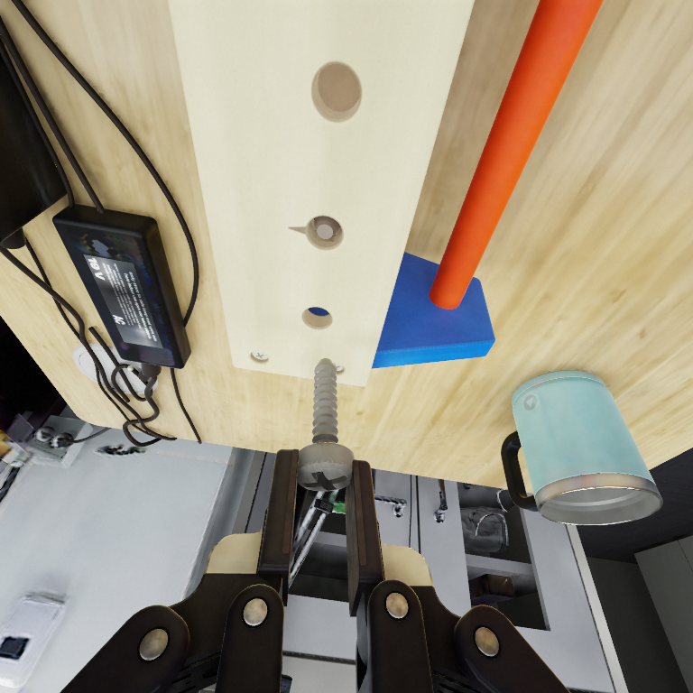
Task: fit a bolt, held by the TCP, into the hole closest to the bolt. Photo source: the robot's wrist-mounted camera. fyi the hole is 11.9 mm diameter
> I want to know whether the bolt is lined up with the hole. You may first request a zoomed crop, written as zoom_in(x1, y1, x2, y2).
zoom_in(240, 280, 410, 450)
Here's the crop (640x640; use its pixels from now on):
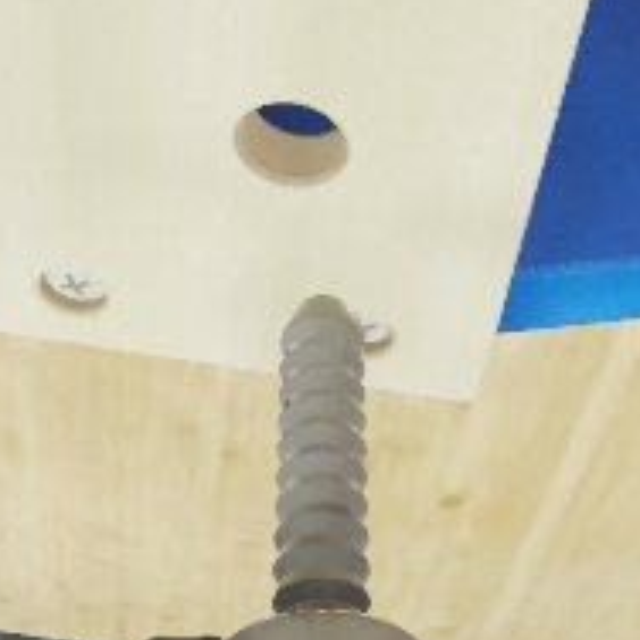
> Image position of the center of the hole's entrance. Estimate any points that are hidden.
(291, 146)
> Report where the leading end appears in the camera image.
(322, 311)
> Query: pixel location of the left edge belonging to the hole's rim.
(237, 135)
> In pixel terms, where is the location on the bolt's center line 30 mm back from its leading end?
(321, 550)
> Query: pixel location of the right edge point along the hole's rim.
(344, 157)
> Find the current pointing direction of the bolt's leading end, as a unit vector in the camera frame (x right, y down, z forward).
[-0.04, -0.72, 0.69]
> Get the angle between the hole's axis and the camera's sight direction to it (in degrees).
44.1°
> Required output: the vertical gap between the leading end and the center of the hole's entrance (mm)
16 mm
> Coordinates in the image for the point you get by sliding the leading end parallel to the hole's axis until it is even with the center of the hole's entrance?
(340, 211)
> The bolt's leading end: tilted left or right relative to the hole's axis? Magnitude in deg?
Left, 7.2°
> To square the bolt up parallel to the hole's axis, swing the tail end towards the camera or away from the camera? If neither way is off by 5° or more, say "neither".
neither
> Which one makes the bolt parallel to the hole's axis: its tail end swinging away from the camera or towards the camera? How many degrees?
Away, 2.4°
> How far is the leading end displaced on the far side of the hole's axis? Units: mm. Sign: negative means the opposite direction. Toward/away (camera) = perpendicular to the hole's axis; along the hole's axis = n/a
9
